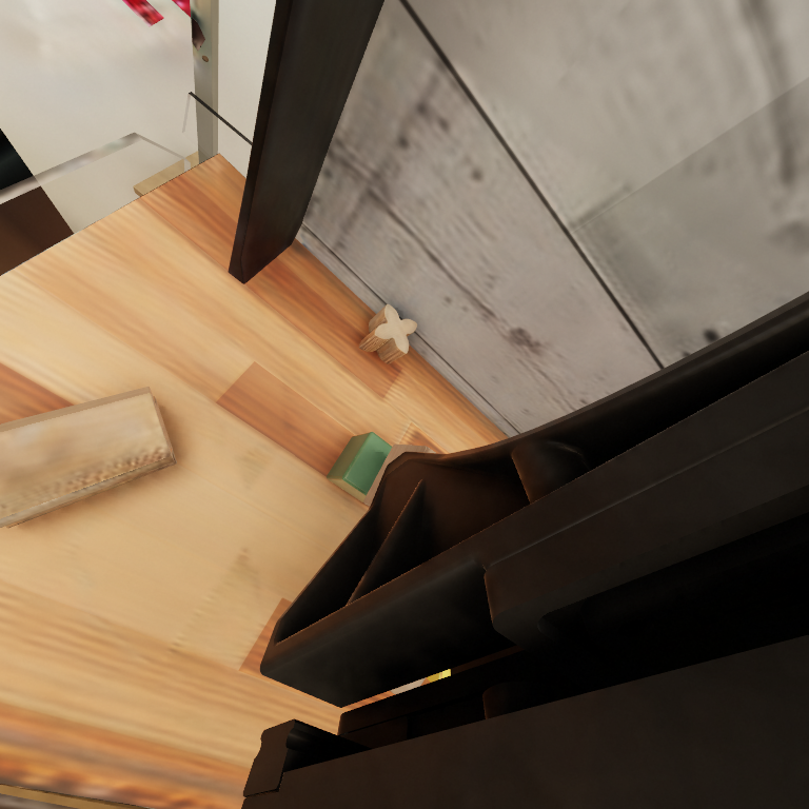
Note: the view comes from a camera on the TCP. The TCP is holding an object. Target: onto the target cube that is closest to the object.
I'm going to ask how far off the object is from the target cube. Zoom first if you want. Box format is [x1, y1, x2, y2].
[280, 420, 480, 620]
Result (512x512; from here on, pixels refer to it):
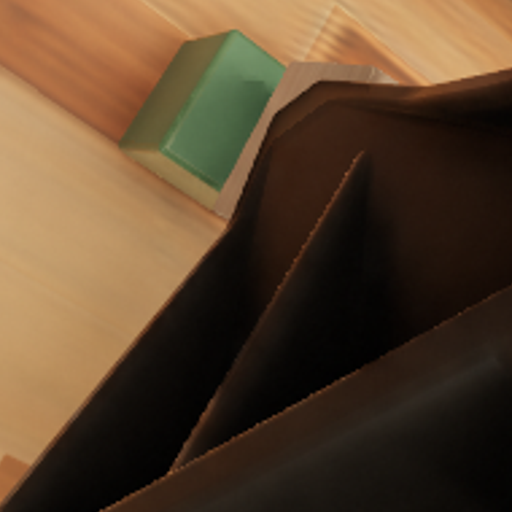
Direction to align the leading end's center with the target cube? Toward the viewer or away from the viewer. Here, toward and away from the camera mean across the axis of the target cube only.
toward
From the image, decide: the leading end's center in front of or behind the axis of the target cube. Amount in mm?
behind, 3.3 mm
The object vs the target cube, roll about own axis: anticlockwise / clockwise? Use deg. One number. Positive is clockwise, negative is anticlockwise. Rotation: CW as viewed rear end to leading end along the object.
-4.5
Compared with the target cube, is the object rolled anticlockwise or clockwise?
anticlockwise
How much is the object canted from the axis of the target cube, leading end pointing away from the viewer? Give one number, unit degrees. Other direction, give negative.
+2.6
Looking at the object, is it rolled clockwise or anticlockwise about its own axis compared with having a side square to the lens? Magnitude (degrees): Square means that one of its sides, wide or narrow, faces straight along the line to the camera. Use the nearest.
clockwise, 10.4°
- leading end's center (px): (315, 170)
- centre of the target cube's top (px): (251, 123)
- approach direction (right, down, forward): [-0.51, 0.17, 0.84]
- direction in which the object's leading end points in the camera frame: [-0.47, 0.08, 0.88]
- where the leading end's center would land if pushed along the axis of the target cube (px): (263, 164)
